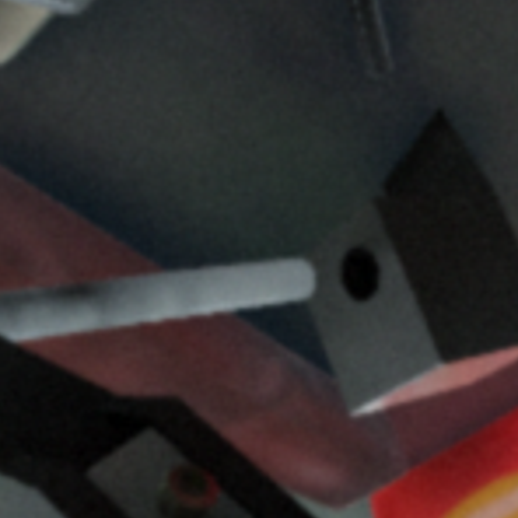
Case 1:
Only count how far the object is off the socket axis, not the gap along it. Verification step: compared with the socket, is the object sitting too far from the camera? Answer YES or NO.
YES
